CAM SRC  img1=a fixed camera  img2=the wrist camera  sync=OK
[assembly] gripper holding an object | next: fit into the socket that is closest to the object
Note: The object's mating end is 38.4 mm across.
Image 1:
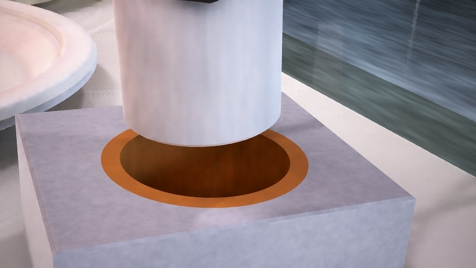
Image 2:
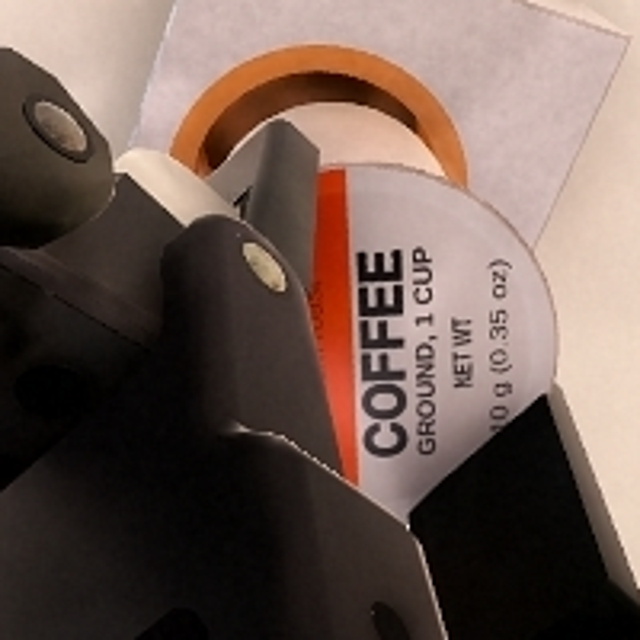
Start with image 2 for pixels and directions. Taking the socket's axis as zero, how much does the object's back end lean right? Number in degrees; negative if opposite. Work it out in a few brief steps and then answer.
Leading end at (329, 217)
30 mm back along its center line: (346, 297)
If it were straight, that would be at (342, 314)
The difference has a component of 5.8 px right
At about 7.74 px/mm, that's 5.8 / 7.74 = 0.7 mm
Its back end leans asin(0.7 / 30) = 1° that way, so its leading end points left
Final answer: 1
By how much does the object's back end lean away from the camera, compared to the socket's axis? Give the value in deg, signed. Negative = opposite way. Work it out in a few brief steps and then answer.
If it were straight, the object would be seen about 25° from end-on
It's seen about 21° from end-on
Its back end leans 25 - 21 = 4° closer to the camera, so its leading end points farther from the camera
Final answer: -4
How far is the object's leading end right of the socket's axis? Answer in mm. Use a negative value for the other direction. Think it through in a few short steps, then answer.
Leading end at (329, 217), socket at (315, 190)
Gap along the axis ≈ 10.9 mm
Pushed straight in, it lands at (326, 190)
Its miss has a component of 10.2 px right
Scale that way ≈ 5.88 px/mm
Offset = 10.2 / 5.88 = 1.7 mm
Final answer: 1.7
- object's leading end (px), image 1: (202, 114)
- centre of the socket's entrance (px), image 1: (205, 156)
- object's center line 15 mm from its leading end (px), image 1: (200, 56)
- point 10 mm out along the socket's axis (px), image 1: (207, 119)
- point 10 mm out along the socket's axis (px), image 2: (318, 215)
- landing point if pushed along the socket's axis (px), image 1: (200, 154)
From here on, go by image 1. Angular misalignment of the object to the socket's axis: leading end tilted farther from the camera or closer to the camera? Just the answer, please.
farther
